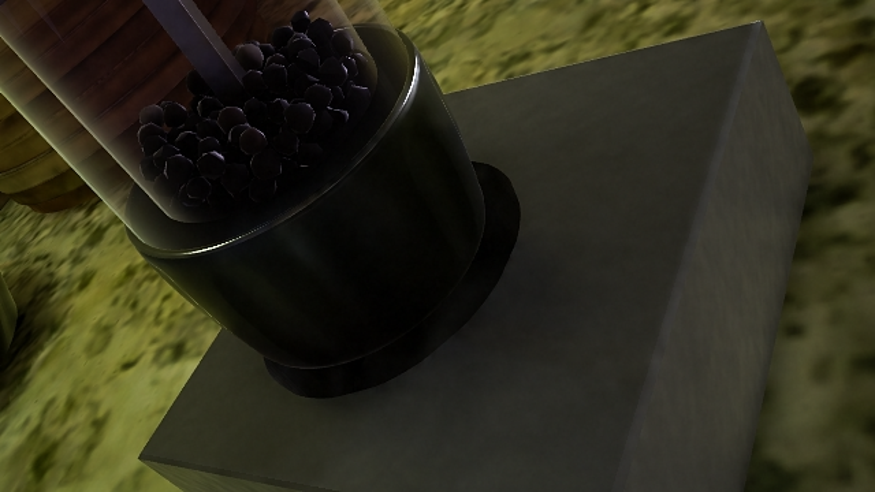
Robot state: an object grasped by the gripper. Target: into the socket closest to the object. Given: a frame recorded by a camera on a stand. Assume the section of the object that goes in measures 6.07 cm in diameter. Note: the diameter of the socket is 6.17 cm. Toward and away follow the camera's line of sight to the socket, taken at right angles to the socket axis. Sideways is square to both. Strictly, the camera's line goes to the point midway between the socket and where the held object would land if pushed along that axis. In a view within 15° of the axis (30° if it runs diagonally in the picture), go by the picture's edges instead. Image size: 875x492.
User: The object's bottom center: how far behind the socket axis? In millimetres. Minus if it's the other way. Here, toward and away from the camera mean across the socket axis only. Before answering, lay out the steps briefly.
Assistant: Bottom at (365, 261), socket at (384, 268)
Gap along the axis ≈ 3.1 mm
Pushed straight in, it lands at (373, 270)
Its miss has a component of 4.8 px away from the viewer
Scale that way ≈ 2.63 px/mm
Offset = 4.8 / 2.63 = 1.8 mm
Answer: +1.8
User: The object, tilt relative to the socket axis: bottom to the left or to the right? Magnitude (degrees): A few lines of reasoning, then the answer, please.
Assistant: Bottom at (365, 261)
50 mm back along its center line: (216, 64)
If it were straight, that would be at (197, 70)
The difference has a component of 18.2 px to the right
At about 6.0 px/mm, that's 18.2 / 6.0 = 3.0 mm
Its tail end leans asin(3.0 / 50) = 3° that way, so its bottom points to the left
Answer: 3° left
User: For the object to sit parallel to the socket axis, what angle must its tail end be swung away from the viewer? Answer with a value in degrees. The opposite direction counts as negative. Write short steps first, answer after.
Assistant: If it were straight, the object would be seen about 59° from end-on
It's seen about 55° from end-on
Its tail end leans 59 - 55 = 4° toward the viewer, so its bottom points away from the viewer
Answer: +4
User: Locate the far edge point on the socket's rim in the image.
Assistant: (337, 215)
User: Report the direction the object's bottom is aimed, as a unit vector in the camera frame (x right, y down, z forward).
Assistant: [0.44, 0.66, 0.61]
